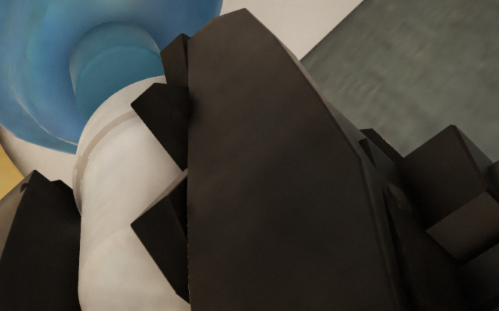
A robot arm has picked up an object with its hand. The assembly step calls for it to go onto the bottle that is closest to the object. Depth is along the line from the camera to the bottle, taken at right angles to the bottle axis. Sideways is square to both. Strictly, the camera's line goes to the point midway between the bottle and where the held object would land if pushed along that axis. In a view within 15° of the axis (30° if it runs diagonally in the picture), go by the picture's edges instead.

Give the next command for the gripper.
Swing the object's back end 13° to the right, pivoting on its leading end. Move the object 3.2 mm to the left. Then push it straight on.
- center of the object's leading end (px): (179, 164)
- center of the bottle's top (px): (125, 92)
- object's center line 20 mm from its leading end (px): (176, 274)
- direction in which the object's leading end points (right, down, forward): [0.07, -0.44, 0.89]
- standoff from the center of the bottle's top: 28.0 mm
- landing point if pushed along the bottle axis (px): (142, 79)
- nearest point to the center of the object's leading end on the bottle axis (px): (157, 179)
